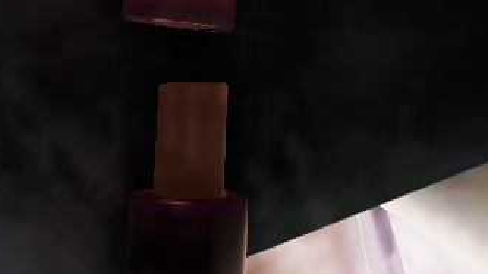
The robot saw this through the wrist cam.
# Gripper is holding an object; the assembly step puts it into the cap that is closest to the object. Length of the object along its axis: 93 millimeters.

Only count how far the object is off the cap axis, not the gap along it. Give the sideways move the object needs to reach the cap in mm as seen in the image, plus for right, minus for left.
-4.1 mm

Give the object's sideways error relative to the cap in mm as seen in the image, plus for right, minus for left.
+4.1 mm

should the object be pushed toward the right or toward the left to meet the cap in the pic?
toward the left

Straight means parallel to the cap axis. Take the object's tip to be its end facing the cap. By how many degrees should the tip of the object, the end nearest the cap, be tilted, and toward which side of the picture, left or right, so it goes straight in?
6.9° to the right

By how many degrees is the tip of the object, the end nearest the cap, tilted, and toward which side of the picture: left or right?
6.9° to the left

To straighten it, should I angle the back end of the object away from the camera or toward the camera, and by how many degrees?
Away from the camera, 4.7 degrees
